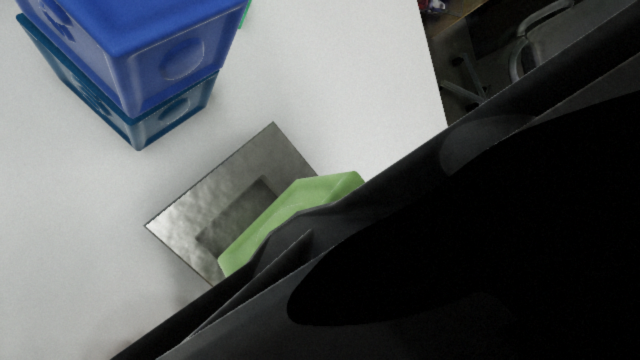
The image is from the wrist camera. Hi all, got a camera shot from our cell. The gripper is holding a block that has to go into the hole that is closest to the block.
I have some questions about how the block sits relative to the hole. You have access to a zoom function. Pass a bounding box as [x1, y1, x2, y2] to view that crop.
[140, 70, 430, 360]
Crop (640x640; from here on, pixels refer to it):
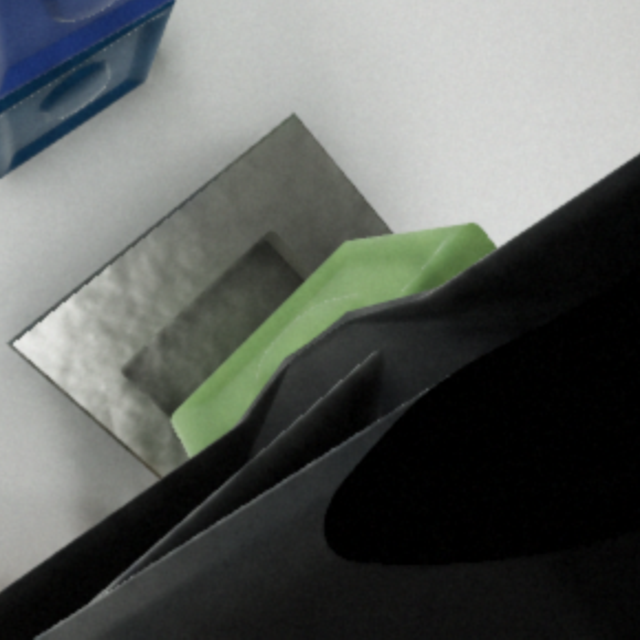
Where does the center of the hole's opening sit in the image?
[270, 362]
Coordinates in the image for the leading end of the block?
[343, 400]
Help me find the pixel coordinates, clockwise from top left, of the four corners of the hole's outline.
[117, 370], [273, 226], [388, 356], [267, 508]
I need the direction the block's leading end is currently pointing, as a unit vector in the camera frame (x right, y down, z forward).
[-0.46, 0.05, 0.88]
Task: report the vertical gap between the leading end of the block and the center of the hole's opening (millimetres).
37 mm
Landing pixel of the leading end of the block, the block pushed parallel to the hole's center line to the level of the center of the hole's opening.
[285, 388]
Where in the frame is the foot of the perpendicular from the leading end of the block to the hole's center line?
[324, 367]
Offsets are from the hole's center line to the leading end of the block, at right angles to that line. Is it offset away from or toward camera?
Away
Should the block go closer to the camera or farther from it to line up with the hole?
Closer
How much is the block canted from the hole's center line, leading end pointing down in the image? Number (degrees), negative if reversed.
-6
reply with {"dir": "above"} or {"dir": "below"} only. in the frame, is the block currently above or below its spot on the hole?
{"dir": "below"}
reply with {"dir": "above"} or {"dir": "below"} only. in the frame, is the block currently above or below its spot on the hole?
{"dir": "below"}
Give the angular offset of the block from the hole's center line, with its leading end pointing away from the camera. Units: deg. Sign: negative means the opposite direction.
3
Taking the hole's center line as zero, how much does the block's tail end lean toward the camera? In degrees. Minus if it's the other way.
3
